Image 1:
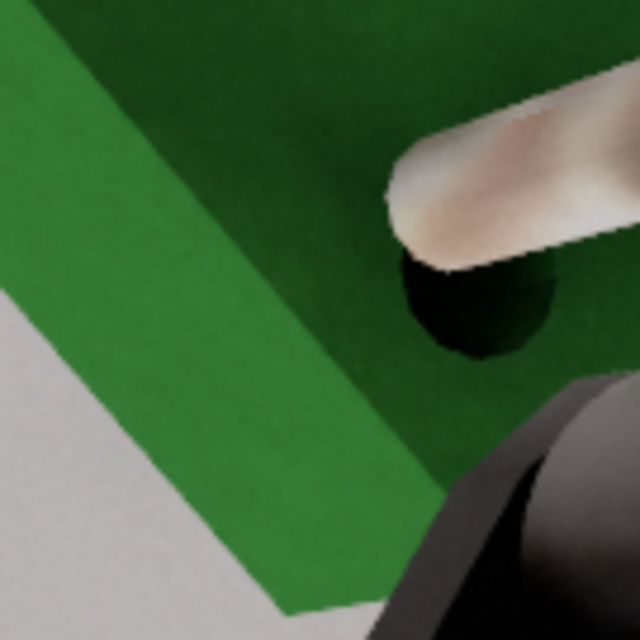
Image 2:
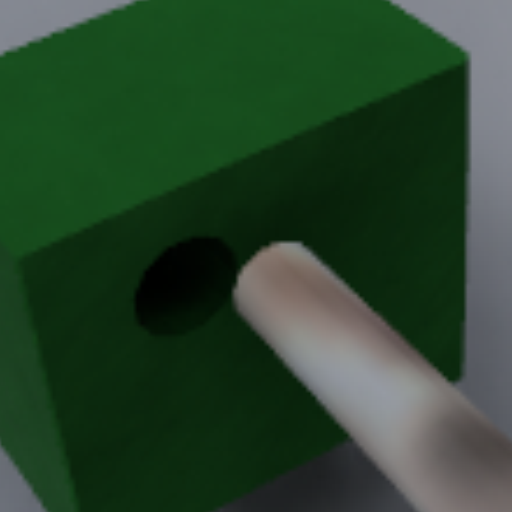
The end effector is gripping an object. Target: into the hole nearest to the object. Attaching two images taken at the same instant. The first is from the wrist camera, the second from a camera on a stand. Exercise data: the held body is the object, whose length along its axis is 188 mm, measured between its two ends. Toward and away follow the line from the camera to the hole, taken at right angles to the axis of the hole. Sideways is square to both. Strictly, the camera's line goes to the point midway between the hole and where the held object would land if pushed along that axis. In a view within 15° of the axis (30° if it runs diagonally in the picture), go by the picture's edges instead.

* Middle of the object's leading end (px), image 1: [448, 202]
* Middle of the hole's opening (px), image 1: [480, 272]
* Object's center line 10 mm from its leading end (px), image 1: [533, 176]
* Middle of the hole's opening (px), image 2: [186, 287]
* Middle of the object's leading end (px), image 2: [273, 280]
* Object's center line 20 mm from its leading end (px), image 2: [403, 413]
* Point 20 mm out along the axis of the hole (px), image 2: [306, 413]
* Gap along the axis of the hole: 5.8 mm
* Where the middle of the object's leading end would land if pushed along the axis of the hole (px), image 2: [240, 248]
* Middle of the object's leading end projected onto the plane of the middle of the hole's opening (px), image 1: [404, 216]

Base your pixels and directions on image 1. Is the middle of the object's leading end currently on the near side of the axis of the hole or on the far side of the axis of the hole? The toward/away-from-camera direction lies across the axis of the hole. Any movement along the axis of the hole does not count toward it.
Near side

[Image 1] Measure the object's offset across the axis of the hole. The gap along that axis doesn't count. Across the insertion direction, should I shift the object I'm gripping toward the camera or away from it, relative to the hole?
I should shift it away from the camera.

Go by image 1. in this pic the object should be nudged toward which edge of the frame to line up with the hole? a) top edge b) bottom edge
b

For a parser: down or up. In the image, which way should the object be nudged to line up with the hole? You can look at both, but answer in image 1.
down

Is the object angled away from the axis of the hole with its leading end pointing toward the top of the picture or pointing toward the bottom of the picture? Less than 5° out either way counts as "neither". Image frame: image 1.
neither

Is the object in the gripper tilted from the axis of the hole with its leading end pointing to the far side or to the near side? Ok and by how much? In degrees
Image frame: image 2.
1° to the near side

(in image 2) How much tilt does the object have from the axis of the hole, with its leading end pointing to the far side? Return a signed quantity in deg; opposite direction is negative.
-1

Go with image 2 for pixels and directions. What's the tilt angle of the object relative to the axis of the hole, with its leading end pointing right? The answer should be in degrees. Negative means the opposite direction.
+1

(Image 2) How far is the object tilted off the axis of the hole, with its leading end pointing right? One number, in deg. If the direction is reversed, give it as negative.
+1
